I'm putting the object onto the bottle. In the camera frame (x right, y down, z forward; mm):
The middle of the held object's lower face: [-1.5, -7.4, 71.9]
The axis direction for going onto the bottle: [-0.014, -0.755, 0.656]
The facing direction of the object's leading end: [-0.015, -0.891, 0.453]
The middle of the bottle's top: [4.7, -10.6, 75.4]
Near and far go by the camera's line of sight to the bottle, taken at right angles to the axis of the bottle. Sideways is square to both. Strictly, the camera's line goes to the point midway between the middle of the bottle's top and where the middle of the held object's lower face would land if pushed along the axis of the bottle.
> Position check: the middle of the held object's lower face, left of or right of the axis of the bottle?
Left

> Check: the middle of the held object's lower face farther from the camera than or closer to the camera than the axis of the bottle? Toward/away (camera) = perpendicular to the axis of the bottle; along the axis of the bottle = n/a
Closer

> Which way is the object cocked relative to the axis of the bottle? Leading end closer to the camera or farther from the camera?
Closer

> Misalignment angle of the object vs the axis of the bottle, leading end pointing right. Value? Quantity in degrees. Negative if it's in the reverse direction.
1
